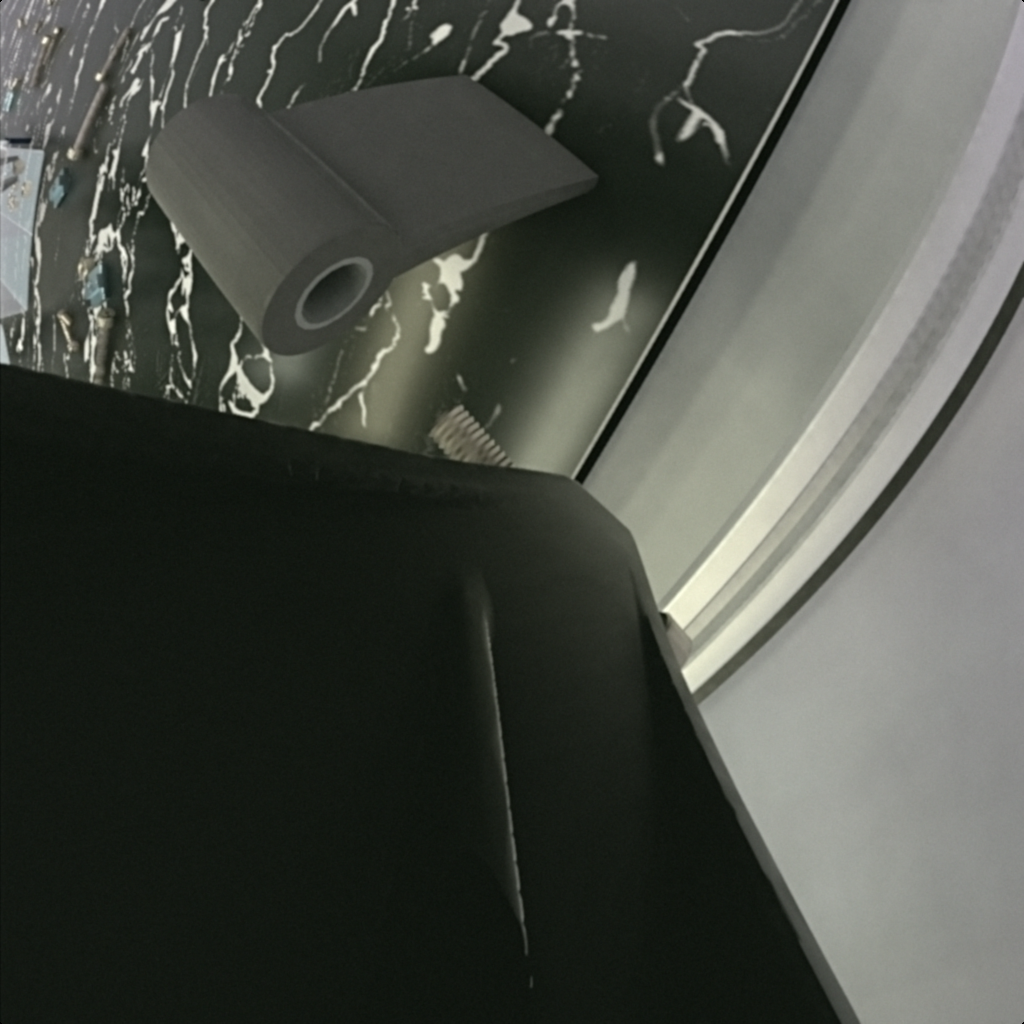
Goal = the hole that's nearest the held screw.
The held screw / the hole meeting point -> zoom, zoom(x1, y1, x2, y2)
zoom(240, 240, 550, 550)
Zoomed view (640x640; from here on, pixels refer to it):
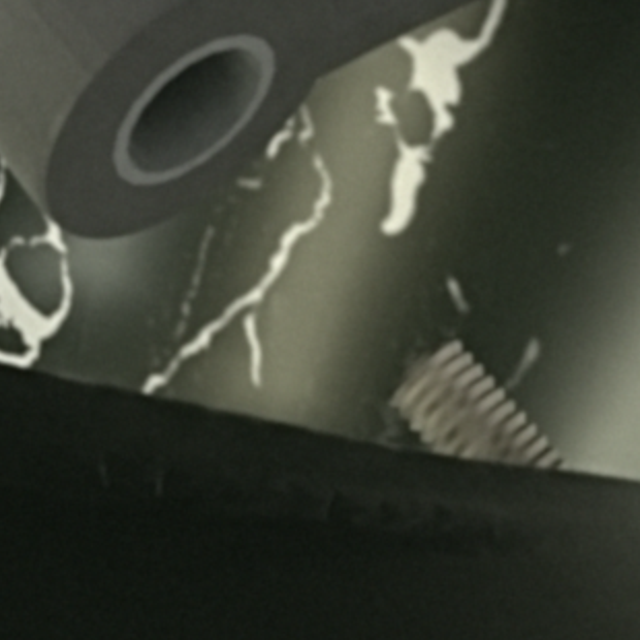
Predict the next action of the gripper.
It's lined up and straight, so slide it straight in.
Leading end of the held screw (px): (419, 367)
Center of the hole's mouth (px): (195, 112)
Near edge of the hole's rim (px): (167, 80)
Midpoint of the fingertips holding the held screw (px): (607, 565)
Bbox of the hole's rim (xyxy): [126, 47, 262, 173]
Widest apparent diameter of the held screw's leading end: 94 px
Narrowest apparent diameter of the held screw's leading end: 17 px
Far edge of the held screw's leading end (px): (424, 373)
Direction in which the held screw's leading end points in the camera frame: [-0.67, -0.74, -0.05]
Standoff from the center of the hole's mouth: 25.6 mm
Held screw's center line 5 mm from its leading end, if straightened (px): (470, 425)
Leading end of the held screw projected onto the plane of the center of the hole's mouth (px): (186, 105)
